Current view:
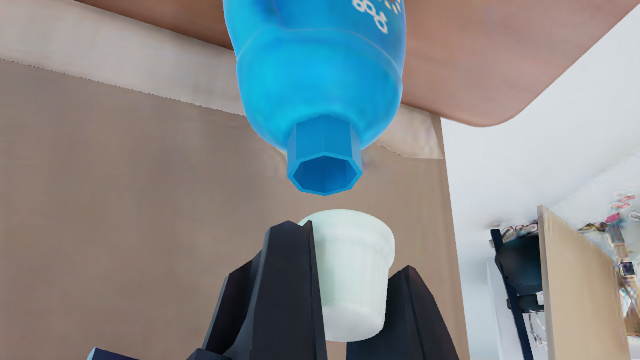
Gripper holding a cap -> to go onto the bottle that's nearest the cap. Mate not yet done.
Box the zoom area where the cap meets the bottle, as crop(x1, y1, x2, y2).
crop(180, 80, 460, 360)
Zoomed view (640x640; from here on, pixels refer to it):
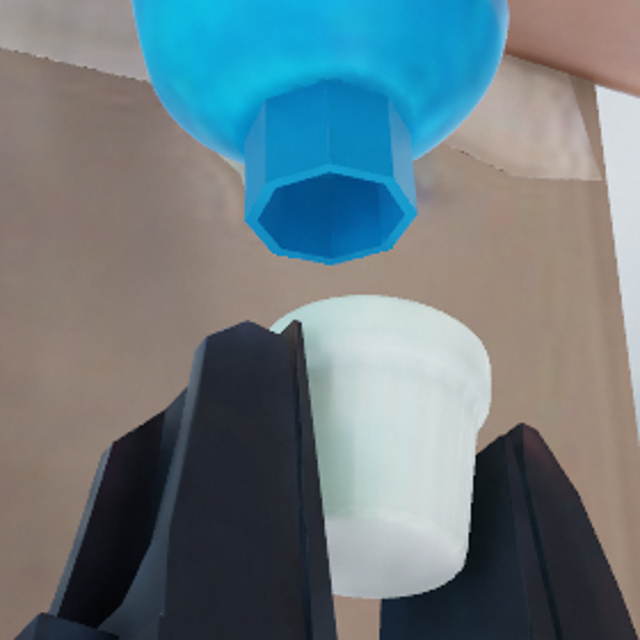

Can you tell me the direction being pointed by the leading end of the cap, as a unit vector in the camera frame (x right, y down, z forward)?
[0.08, -0.77, 0.63]

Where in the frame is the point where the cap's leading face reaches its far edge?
(374, 418)

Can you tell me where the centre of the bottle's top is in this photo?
(331, 217)

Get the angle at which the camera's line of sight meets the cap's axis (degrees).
57°

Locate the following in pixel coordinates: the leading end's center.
(373, 359)

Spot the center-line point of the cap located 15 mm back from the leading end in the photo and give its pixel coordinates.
(366, 480)

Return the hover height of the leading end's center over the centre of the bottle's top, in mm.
18.3 mm

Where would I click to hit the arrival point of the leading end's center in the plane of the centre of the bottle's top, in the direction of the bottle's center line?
(365, 226)

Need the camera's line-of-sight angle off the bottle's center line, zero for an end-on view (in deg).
54°

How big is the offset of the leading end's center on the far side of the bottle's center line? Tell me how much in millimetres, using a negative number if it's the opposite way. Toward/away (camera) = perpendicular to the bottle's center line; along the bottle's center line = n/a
2.2

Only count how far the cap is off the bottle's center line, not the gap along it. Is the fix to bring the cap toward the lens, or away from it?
Toward the lens, 2.2 mm.

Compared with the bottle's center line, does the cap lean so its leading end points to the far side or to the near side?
far side

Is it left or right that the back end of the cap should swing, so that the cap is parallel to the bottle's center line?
right

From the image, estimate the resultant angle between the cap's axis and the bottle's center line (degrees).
7°
